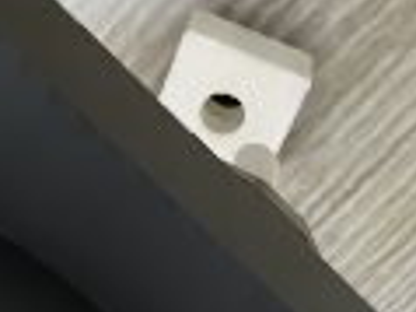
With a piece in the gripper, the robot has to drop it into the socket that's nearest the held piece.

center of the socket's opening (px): (222,114)
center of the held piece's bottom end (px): (255,162)
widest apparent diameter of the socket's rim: 45 px
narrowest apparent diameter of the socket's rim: 41 px
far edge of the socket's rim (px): (217,134)
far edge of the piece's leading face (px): (250,182)
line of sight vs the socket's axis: 24 deg
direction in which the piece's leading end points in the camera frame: [0.08, -0.36, 0.93]
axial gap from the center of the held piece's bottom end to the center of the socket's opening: 23.9 mm
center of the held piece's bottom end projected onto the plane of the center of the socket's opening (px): (263,113)
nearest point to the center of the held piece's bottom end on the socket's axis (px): (209,163)

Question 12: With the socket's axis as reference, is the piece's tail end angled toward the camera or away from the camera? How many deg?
Can't tell exactly from this view: somewhere between 10 deg toward and 37 deg away. A closer look or another angle would help.

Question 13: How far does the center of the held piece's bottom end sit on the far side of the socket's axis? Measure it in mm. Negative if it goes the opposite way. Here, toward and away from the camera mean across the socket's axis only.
-2.3

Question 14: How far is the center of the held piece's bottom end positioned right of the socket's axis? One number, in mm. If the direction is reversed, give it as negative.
8.7

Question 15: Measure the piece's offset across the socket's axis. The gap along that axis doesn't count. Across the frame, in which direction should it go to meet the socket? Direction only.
left

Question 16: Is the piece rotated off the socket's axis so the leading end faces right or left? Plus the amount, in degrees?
Can't tell exactly from this view: probably between 14 deg left and 30 deg right. I'd look again from closer, or from another side.
